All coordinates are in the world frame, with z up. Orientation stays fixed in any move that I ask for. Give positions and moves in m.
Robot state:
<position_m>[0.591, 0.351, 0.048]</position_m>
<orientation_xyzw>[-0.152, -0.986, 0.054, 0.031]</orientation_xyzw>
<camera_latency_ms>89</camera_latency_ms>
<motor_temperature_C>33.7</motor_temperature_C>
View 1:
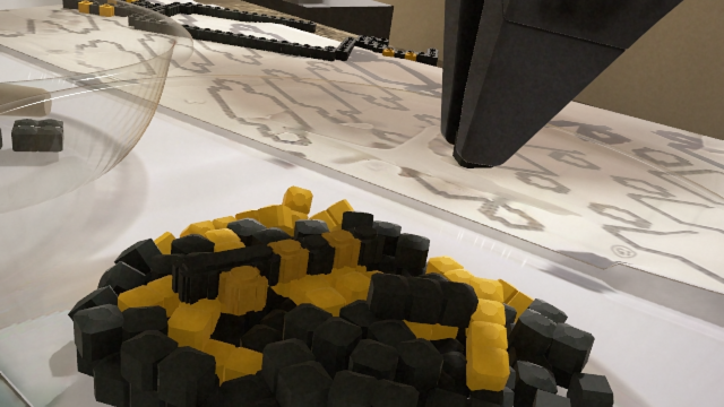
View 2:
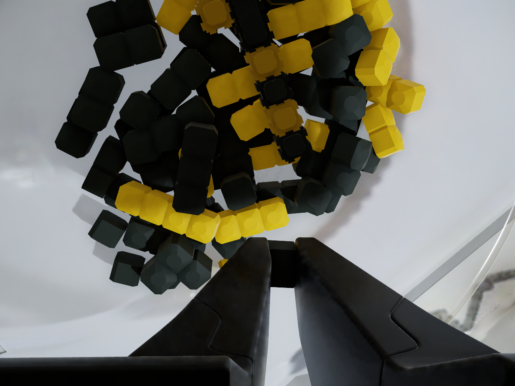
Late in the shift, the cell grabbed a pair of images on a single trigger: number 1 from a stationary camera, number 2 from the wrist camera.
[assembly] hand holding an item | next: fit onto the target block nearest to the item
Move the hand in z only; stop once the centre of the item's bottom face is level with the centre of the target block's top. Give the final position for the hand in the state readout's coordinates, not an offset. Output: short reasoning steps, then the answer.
Now at [0.591, 0.351, 0.048]
Move by [0.000, 0.000, -0.028]
x: 0.591 + 0.000 = 0.591
y: 0.351 + 0.000 = 0.351
z: 0.048 - 0.028 = 0.020
Answer: [0.591, 0.351, 0.020]
